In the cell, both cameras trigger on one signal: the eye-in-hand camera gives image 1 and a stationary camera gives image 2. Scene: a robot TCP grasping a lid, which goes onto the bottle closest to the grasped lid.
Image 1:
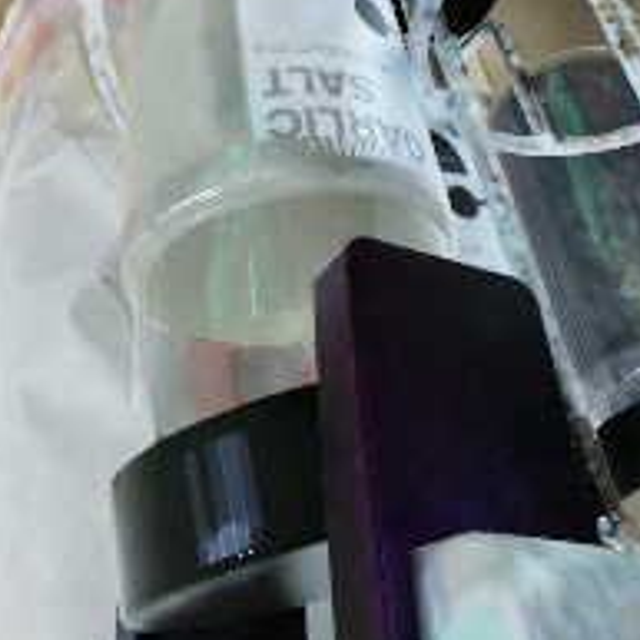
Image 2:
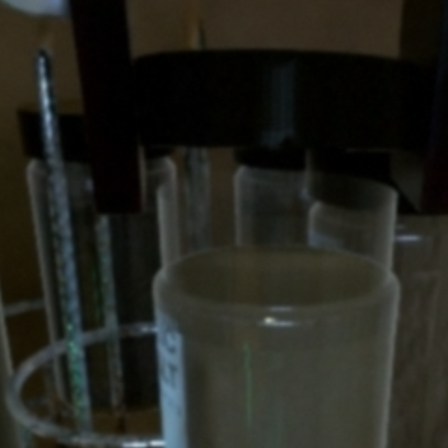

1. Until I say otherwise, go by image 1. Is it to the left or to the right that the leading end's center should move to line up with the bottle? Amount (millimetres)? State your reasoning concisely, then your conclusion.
Leading end at (316, 445), bottle at (293, 280)
Gap along the axis ≈ 20.5 mm
Pushed straight on, it lands at (294, 279)
Its miss has a component of 1.6 px to the right
Scale that way ≈ 7.92 px/mm
Offset = 1.6 / 7.92 = 0.2 mm
=> left, 0.2 mm

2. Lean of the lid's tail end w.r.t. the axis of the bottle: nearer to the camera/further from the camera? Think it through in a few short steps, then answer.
Leading end at (316, 445)
10 mm back along its center line: (340, 545)
If it were straight, that would be at (329, 545)
The difference has a component of 2.2 px further from the camera
At about 2.47 px/mm, that's 2.2 / 2.47 = 0.9 mm
Its tail end leans asin(0.9 / 10) = 5° that way, so its leading end points nearer to the camera
=> further
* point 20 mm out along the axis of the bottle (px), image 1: (314, 441)
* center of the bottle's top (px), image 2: (276, 271)
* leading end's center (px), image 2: (275, 147)
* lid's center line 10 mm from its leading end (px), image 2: (276, 80)
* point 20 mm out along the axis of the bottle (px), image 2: (277, 151)
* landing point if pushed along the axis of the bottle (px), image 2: (275, 271)

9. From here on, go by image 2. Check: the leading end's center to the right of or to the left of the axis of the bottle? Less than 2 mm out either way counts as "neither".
neither

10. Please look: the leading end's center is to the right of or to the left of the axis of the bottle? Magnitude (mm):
left, 0.2 mm
